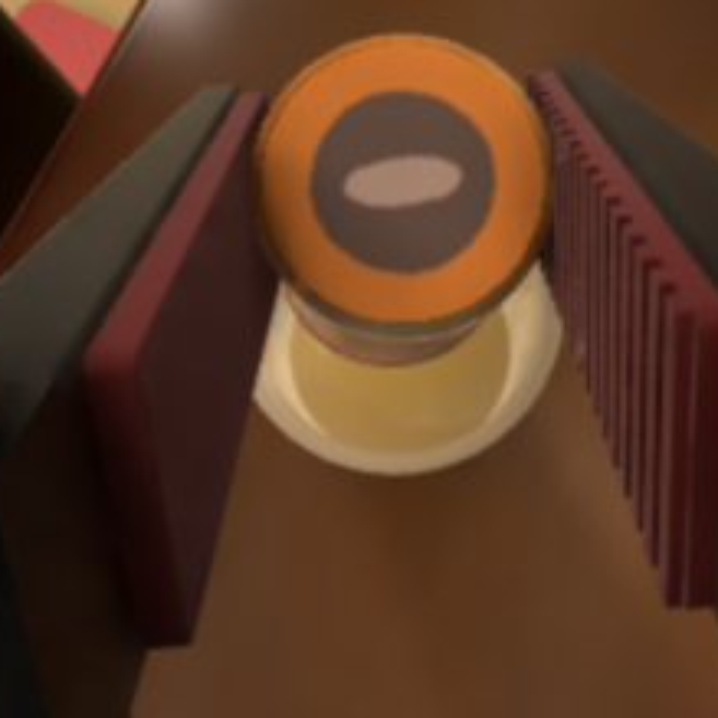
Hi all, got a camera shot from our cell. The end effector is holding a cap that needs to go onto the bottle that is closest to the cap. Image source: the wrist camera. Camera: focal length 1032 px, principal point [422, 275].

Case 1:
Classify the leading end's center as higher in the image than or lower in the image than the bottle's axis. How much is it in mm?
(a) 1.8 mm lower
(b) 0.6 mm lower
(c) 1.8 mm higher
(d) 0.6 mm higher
a

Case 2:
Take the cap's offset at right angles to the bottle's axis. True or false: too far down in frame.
True

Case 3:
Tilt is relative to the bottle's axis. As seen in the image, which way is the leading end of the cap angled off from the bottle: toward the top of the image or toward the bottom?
top

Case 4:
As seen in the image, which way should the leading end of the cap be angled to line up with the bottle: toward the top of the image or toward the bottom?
bottom

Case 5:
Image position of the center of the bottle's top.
[391, 246]

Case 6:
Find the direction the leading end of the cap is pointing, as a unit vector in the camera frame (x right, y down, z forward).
[0.00, 0.09, 1.00]

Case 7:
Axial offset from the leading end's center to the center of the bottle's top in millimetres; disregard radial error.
Hard to tell from nearly end-on: about 32 to 48 mm. A look from the side would help.

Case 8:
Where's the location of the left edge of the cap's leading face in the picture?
[265, 202]

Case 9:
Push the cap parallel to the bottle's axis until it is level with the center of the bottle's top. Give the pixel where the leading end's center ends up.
[406, 258]

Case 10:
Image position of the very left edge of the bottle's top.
[278, 246]

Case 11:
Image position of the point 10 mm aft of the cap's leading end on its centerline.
[403, 187]

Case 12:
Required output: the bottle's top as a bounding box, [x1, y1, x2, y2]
[279, 140, 501, 357]

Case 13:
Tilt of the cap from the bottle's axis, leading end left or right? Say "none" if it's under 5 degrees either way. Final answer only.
none

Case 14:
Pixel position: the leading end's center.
[405, 202]

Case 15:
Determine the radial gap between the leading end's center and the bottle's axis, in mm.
2.9 mm
